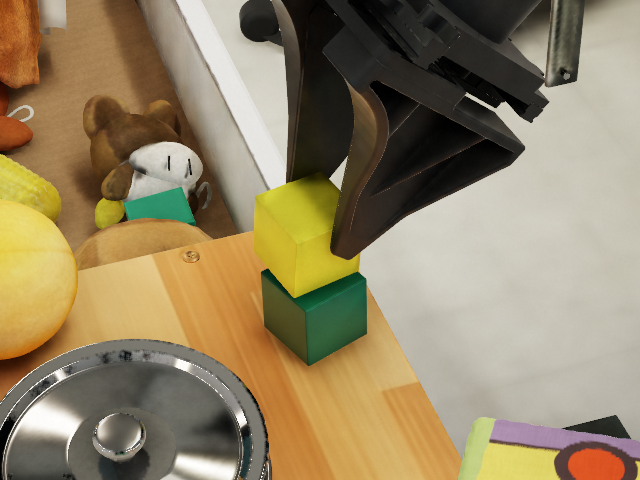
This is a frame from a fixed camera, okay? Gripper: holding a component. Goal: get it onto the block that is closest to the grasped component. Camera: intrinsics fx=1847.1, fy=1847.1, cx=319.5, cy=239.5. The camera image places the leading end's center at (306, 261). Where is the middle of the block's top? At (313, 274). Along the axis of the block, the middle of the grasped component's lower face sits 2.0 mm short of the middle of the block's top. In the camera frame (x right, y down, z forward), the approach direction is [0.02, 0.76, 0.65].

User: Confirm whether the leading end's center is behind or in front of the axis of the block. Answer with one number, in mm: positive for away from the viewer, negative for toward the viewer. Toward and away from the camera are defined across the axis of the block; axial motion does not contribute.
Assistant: 5.6
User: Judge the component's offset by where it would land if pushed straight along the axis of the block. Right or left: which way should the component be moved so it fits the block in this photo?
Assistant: right
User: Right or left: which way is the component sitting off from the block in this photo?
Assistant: left
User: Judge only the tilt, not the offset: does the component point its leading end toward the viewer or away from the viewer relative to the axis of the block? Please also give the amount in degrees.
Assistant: 3° away
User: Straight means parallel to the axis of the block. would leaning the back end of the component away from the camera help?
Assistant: yes
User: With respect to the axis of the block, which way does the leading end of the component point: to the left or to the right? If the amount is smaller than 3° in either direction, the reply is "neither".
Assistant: left
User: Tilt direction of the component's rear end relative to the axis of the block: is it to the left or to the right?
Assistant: right
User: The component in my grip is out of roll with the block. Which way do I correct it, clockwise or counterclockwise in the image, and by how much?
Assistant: Counterclockwise, by 4°.
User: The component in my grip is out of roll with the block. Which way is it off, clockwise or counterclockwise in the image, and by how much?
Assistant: Clockwise, by 4°.
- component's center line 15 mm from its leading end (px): (307, 232)
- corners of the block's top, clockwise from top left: (259, 270), (321, 239), (367, 278), (305, 312)
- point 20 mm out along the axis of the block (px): (311, 234)
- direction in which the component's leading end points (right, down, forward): [-0.05, 0.72, 0.69]
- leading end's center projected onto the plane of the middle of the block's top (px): (306, 265)
